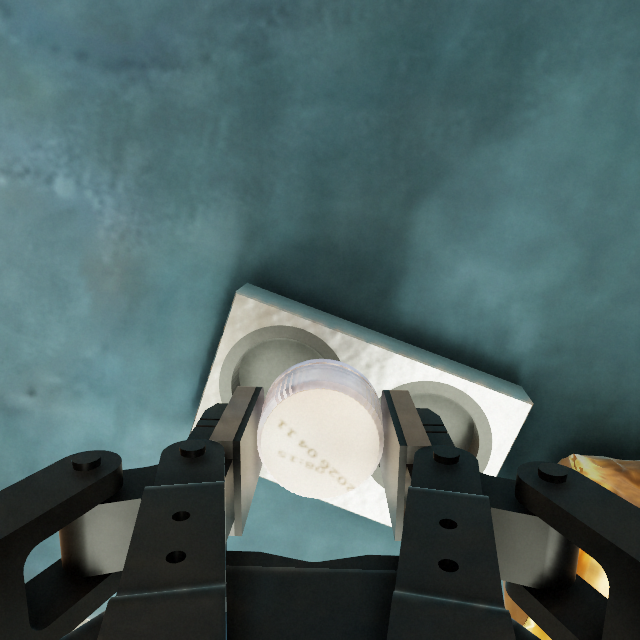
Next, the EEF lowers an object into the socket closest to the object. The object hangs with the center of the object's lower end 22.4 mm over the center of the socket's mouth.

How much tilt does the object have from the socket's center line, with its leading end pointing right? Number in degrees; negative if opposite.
-4
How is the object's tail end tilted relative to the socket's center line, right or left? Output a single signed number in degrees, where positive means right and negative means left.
+4
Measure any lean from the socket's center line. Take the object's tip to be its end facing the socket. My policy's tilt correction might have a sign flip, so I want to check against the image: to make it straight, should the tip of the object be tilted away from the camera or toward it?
The tip should be tilted toward the camera.
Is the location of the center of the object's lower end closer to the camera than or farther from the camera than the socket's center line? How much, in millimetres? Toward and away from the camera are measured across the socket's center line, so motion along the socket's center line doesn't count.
Closer, 6.2 mm
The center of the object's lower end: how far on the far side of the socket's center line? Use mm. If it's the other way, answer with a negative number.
-6.2
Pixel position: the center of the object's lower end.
[322, 415]
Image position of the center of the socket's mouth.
[282, 388]
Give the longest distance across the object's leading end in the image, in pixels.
118 px
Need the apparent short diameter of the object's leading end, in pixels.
110 px
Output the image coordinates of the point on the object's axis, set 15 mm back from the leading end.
[321, 438]
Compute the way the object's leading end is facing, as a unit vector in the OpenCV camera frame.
[0.02, -0.22, 0.98]
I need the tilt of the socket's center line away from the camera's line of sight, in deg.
23 degrees
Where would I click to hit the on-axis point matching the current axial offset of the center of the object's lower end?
[268, 417]
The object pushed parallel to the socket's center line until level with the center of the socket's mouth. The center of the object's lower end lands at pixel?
[329, 387]
